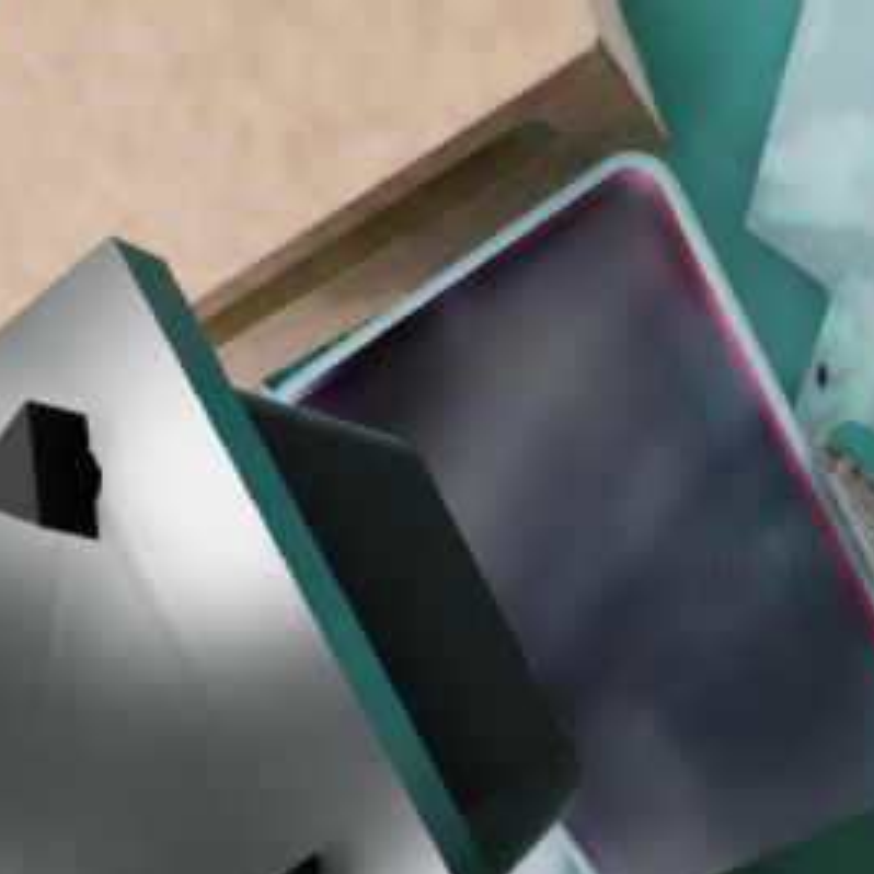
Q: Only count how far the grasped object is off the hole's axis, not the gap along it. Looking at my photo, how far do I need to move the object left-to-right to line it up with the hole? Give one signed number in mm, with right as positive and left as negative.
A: -18.1 mm
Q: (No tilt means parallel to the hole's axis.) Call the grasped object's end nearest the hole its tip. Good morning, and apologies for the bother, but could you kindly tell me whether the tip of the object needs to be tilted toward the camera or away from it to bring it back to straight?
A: Toward
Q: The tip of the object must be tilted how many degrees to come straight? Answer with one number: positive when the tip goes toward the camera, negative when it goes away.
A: +5°
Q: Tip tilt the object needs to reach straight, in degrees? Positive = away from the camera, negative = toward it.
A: -5°
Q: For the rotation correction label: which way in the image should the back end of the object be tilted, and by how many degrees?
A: Left, 5°
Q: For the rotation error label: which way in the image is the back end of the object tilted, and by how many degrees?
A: Right, 5°
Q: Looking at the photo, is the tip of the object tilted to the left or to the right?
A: To the left.
